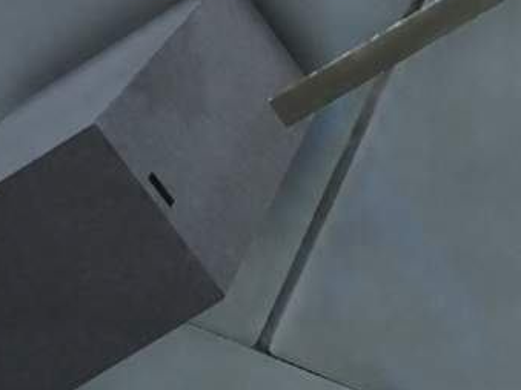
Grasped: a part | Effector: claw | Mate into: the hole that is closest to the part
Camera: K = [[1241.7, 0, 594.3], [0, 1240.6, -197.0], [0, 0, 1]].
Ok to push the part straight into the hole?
Not yet. Shift the part 1.9 mm to the near side. Then guide it straight in.
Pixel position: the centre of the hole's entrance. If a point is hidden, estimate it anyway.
[161, 189]
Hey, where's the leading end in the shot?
[278, 113]
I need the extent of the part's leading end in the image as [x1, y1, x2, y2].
[267, 97, 288, 128]
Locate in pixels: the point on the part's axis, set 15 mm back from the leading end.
[367, 60]
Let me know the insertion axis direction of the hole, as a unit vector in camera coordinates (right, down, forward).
[-0.84, 0.53, 0.08]
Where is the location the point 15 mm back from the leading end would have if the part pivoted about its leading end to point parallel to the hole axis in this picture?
[365, 59]
